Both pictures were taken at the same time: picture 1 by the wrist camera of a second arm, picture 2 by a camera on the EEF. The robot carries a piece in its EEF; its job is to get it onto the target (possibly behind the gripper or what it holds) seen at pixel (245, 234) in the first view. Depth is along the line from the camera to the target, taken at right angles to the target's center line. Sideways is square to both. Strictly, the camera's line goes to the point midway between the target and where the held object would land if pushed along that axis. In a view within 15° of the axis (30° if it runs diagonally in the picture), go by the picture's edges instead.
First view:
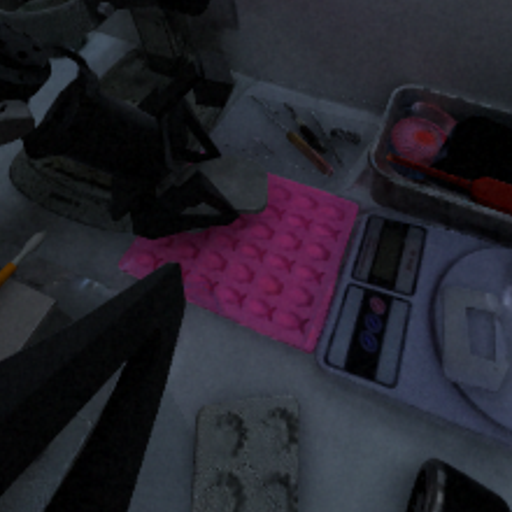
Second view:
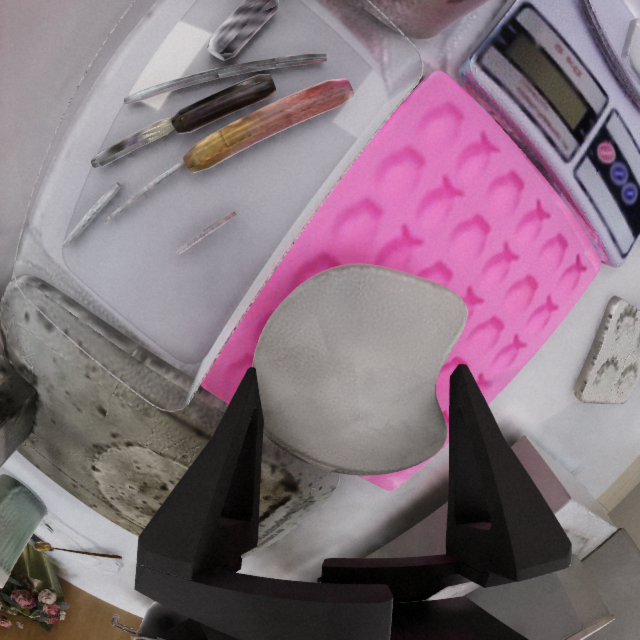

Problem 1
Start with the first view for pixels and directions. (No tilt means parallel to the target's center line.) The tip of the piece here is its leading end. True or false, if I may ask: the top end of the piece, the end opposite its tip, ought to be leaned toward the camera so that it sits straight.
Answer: True
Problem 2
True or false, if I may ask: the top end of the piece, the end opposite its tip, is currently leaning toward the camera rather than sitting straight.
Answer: False
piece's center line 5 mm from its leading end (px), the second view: (364, 388)
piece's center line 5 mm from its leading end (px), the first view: (219, 190)
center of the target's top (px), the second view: (426, 320)
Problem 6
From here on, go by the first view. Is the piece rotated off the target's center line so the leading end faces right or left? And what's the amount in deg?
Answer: 1° right
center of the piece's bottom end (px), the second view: (364, 381)
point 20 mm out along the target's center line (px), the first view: (242, 225)
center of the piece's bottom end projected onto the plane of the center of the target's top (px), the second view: (354, 350)
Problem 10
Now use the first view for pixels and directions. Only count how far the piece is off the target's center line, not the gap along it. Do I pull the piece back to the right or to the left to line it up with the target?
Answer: right
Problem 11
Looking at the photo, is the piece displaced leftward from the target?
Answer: Yes
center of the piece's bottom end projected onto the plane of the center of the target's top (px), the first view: (224, 208)
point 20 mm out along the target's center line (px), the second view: (442, 338)
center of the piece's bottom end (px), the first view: (220, 194)
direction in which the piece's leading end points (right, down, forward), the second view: [0.10, -0.39, 0.92]
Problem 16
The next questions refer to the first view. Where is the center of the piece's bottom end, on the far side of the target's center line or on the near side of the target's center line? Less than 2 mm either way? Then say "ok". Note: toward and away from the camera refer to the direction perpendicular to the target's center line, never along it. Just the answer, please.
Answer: far side
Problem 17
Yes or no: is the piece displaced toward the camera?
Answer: No
